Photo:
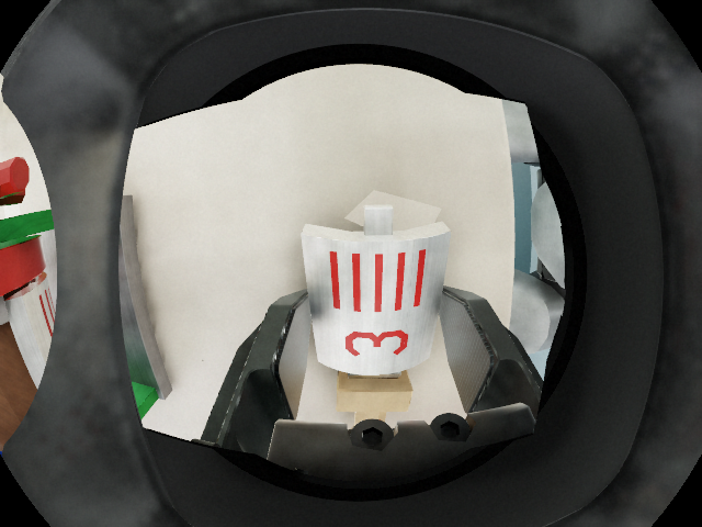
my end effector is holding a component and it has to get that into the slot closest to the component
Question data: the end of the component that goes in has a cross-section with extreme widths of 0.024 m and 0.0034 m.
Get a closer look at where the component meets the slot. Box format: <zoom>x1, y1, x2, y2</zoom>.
<zoom>230, 170, 510, 450</zoom>
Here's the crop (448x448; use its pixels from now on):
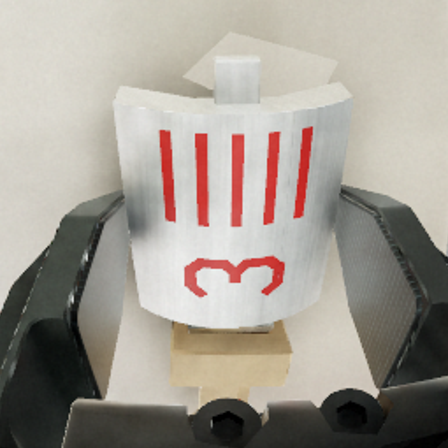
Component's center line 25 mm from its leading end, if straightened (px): (238, 253)

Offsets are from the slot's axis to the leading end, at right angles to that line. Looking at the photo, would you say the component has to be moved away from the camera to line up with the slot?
Yes

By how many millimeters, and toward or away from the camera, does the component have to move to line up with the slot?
2.1 mm away from the camera.
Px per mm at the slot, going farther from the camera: 2.0
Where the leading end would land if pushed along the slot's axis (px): (230, 333)
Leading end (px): (230, 329)
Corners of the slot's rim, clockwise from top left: (188, 324), (269, 324), (271, 332), (188, 332)
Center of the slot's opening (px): (229, 329)
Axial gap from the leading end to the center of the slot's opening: 1.6 mm

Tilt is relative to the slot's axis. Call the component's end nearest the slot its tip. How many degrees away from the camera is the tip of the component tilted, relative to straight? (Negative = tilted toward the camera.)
13.4°

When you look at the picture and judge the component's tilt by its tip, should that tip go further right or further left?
The tip should go further left.

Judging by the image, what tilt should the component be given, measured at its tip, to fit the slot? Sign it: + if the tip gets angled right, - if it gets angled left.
-2.3°
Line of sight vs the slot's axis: 52.4°
